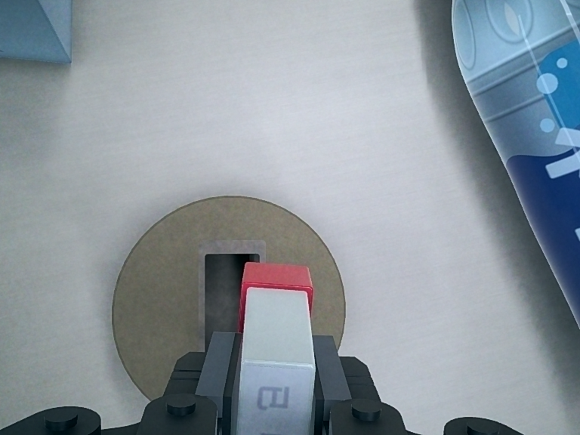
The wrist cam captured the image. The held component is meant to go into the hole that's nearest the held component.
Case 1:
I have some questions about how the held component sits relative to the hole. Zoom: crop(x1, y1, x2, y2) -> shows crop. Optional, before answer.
crop(180, 165, 450, 435)
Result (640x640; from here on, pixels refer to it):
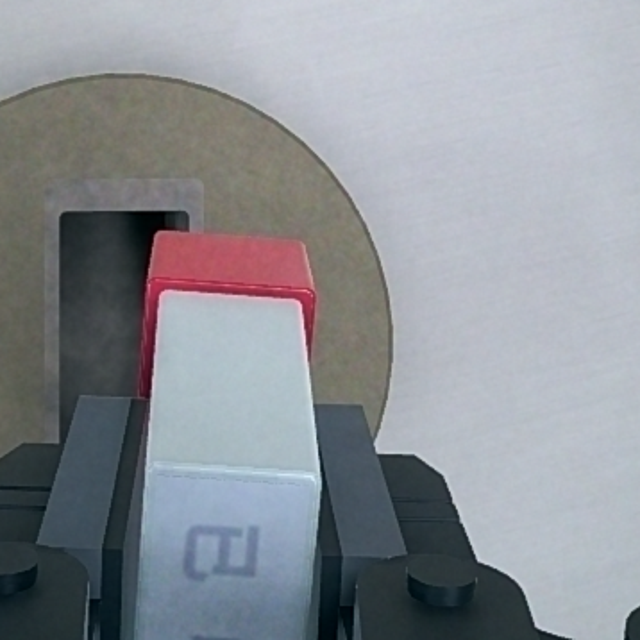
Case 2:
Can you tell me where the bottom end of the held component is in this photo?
(217, 393)
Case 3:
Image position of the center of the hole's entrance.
(124, 350)
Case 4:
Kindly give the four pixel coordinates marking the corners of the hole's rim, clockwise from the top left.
(59, 211), (189, 210), (189, 487), (59, 493)
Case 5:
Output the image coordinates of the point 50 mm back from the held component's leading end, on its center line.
(217, 584)
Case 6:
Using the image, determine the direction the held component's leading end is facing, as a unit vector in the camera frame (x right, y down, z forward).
[-0.03, -0.16, 0.99]
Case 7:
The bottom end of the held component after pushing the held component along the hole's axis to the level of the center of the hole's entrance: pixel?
(180, 349)
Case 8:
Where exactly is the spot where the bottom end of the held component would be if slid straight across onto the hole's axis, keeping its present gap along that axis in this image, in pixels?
(151, 394)
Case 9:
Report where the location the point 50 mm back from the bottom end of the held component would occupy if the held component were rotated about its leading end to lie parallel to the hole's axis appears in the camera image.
(302, 492)
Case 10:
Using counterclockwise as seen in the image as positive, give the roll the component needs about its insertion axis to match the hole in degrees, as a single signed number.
4
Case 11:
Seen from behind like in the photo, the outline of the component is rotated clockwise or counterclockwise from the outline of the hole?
clockwise
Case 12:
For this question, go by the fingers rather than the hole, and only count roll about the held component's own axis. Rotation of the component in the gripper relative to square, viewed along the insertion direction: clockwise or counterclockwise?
Clockwise
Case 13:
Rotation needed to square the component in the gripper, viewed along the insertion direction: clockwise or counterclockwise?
Counterclockwise
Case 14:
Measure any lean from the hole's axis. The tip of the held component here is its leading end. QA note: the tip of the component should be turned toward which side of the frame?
Left
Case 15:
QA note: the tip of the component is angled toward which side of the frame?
Right
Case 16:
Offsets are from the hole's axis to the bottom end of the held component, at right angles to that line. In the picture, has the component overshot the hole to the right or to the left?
It has overshot to the right.
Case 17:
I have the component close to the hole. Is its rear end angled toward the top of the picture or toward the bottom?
Bottom
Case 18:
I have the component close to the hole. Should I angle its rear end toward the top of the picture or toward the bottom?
Top
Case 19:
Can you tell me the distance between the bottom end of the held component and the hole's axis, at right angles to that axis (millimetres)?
8 mm
